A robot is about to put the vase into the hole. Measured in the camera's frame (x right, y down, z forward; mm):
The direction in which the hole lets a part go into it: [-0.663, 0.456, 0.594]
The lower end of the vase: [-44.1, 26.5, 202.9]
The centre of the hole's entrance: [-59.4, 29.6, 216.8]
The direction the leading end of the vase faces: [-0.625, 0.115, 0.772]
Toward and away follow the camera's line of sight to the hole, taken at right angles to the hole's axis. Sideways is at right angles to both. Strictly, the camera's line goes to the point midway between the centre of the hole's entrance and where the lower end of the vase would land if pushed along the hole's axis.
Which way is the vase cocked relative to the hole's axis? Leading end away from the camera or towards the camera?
away

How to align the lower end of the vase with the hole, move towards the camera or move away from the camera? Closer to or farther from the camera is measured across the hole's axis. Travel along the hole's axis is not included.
away

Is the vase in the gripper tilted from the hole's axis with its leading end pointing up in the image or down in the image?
up

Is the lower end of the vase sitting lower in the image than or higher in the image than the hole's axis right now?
lower
